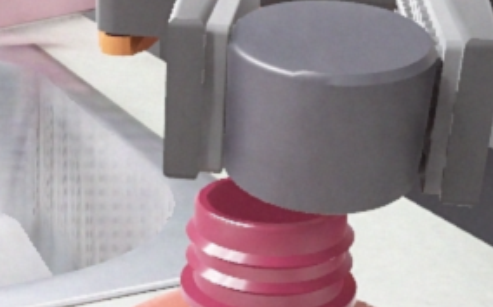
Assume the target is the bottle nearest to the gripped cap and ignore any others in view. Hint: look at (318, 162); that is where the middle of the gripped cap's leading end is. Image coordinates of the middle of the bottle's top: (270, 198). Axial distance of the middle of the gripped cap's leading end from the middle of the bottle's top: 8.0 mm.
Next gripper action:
Tilt the gripped cap's top 10° to the far side, pivoting on its lower end. Move the gripped cap 6.3 mm left and 6.2 mm to the far side. Then push it straight on.
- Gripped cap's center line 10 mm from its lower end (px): (324, 95)
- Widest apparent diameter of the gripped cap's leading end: 198 px
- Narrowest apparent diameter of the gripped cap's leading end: 97 px
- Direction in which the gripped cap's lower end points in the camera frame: [0.01, 0.87, 0.49]
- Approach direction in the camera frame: [0.01, 0.95, 0.32]
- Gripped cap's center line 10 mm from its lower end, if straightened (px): (322, 90)
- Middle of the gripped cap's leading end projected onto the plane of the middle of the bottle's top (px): (315, 217)
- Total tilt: 11°
